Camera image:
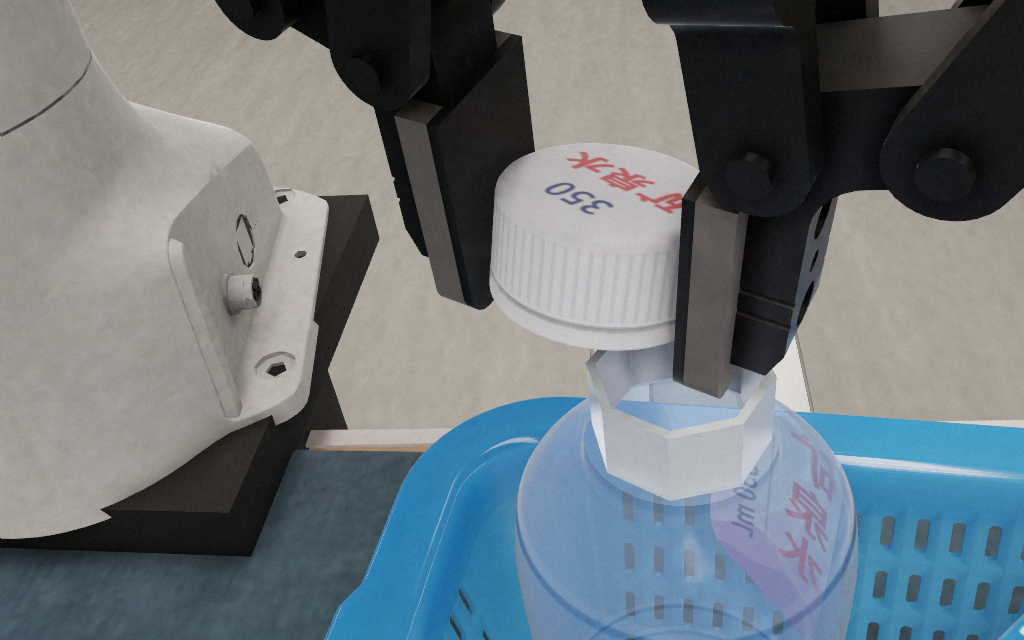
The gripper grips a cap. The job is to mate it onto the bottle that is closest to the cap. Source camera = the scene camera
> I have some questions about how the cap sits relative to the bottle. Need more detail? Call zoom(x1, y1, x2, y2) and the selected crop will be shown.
zoom(310, 0, 890, 580)
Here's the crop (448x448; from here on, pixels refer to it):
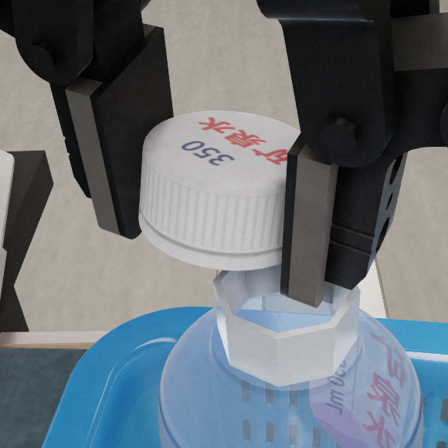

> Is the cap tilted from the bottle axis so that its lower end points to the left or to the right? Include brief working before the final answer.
Lower end at (223, 222)
10 mm back along its center line: (228, 177)
If it were straight, that would be at (219, 180)
The difference has a component of 8.7 px to the right
At about 5.38 px/mm, that's 8.7 / 5.38 = 1.6 mm
Its rear end leans asin(1.6 / 10) = 9° that way, so its lower end points to the left
Final answer: Left

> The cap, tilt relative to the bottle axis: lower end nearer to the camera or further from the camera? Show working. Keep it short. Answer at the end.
Lower end at (223, 222)
10 mm back along its center line: (228, 177)
If it were straight, that would be at (219, 180)
The difference has a component of 3.9 px further from the camera
At about 3.11 px/mm, that's 3.9 / 3.11 = 1.3 mm
Its rear end leans asin(1.3 / 10) = 7° that way, so its lower end points nearer to the camera
Final answer: Nearer

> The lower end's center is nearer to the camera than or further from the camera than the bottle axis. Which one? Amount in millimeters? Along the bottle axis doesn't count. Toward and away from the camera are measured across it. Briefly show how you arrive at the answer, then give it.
Lower end at (223, 222), bottle at (284, 285)
Gap along the axis ≈ 8.3 mm
Pushed straight on, it lands at (226, 254)
Its miss has a component of 33.1 px further from the camera
Scale that way ≈ 3.44 px/mm
Offset = 33.1 / 3.44 = 9.6 mm
Final answer: Further, 9.6 mm
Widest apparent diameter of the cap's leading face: 170 px
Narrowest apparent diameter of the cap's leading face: 88 px
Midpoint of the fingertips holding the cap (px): (225, 214)
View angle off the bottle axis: 46°
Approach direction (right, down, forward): [0.13, 0.76, 0.64]
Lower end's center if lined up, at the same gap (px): (283, 252)
